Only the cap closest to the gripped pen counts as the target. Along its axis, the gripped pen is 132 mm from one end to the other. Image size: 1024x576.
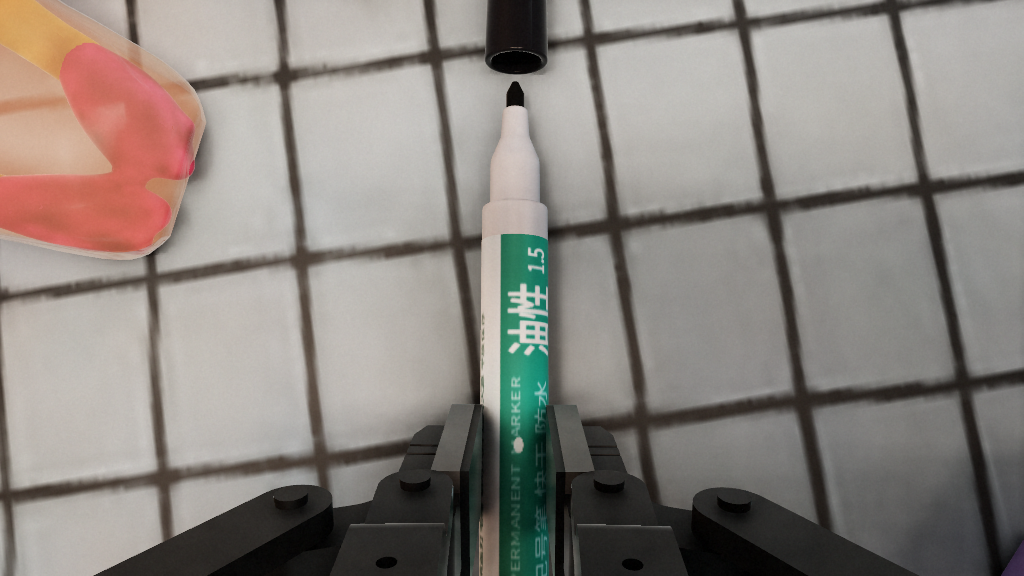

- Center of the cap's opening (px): [516, 62]
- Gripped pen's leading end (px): [515, 82]
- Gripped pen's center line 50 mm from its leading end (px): [514, 286]
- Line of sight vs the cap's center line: 66 deg
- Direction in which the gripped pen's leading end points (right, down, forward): [0.00, -0.98, 0.17]
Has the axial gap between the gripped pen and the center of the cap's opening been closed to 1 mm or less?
No
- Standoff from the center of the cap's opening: 4 mm
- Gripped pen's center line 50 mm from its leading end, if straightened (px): [513, 288]
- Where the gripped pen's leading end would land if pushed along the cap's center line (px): [515, 67]
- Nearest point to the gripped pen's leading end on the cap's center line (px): [516, 78]
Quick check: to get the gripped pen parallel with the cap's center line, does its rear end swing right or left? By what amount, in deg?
0 deg
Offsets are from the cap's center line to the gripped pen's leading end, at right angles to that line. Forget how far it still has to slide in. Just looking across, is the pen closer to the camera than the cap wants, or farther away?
farther away
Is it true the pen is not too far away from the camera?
No
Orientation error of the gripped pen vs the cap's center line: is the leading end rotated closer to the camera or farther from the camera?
Farther
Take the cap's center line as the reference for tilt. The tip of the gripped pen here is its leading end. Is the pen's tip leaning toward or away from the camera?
It's leaning away from the camera.
